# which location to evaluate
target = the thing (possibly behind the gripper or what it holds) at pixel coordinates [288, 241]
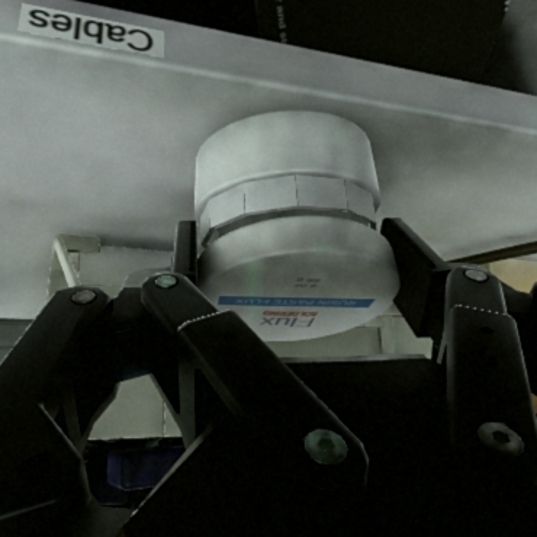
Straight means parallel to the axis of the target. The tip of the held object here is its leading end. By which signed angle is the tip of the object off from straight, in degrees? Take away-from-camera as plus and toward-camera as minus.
+12°
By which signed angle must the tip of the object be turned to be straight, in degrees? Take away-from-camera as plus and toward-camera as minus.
-12°
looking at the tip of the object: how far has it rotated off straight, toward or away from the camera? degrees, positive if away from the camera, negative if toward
+12°
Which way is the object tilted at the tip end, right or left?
Left
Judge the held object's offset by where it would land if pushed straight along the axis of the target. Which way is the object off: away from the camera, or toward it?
away
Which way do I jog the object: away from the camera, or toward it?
toward
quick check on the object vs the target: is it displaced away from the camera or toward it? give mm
away from the camera, 2 mm
